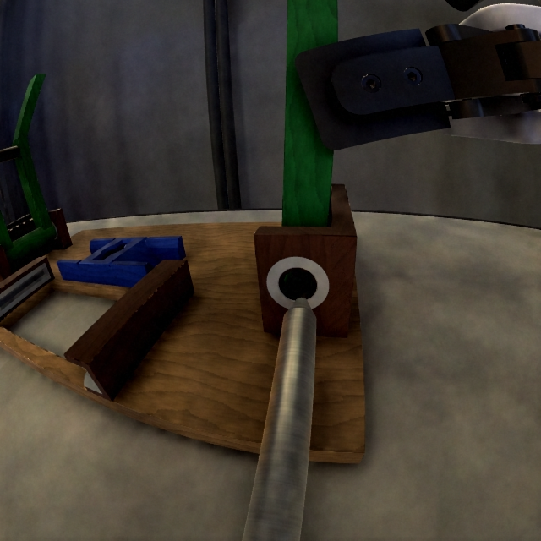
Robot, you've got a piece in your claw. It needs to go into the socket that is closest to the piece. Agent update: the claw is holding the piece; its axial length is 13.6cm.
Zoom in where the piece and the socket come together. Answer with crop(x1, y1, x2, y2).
crop(210, 240, 380, 410)
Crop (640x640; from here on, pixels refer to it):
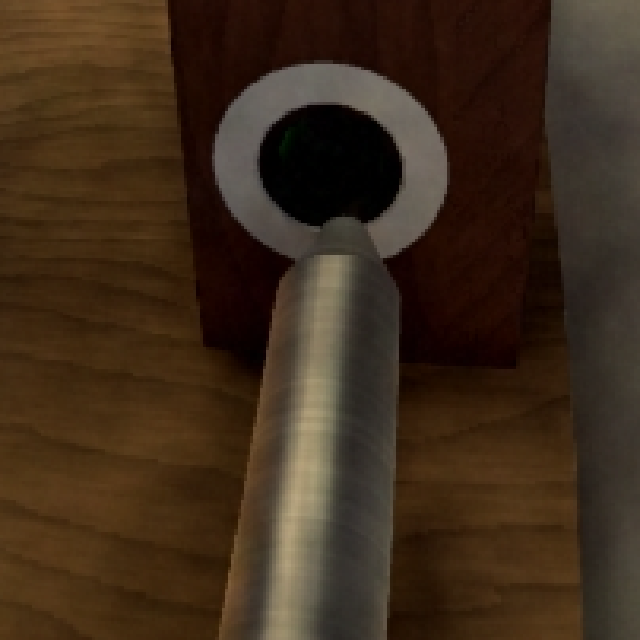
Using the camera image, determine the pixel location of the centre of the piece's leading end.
[344, 232]
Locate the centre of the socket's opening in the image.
[329, 169]
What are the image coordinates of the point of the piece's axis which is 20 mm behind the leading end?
[325, 430]
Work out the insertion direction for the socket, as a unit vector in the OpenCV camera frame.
[0.20, -0.48, 0.85]
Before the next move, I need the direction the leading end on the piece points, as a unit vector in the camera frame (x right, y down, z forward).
[0.15, -0.54, 0.83]
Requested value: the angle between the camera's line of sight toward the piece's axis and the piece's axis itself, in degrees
40
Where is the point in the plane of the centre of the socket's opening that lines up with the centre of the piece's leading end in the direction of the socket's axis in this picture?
[358, 156]
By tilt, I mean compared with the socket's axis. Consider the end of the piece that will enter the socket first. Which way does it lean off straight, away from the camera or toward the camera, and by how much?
Toward the camera, 4°
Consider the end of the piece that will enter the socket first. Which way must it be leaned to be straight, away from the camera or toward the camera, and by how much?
Away from the camera, 4°
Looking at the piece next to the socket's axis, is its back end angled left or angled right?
right
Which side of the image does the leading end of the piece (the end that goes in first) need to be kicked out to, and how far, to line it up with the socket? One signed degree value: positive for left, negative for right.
-4°
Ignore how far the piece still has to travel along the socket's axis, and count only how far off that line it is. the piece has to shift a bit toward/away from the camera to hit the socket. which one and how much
away, 1.9 mm
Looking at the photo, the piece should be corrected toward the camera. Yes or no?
No
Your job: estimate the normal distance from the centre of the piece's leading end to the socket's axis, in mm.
3.0
